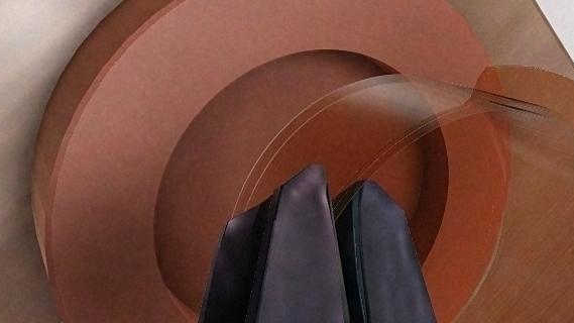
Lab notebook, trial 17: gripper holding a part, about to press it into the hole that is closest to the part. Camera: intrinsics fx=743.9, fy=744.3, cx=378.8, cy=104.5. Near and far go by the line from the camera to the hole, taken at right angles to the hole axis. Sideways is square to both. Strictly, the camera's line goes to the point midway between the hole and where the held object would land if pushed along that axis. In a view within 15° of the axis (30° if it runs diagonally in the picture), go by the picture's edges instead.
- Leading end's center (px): (380, 231)
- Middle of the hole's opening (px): (316, 207)
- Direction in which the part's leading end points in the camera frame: [-0.49, -0.23, 0.84]
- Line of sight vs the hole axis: 32.8°
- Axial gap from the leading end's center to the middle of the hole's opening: 21 mm
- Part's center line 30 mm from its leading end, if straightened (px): (450, 285)
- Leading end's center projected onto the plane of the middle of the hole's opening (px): (341, 202)

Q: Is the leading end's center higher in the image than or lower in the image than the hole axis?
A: Higher

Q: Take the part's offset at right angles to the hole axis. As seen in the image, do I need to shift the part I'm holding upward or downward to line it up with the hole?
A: downward

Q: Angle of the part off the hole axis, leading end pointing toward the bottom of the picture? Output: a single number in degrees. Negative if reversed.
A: 0.2

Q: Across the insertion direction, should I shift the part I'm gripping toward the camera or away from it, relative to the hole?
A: I should shift it toward the camera.

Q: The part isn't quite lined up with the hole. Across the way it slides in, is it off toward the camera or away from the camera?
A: away
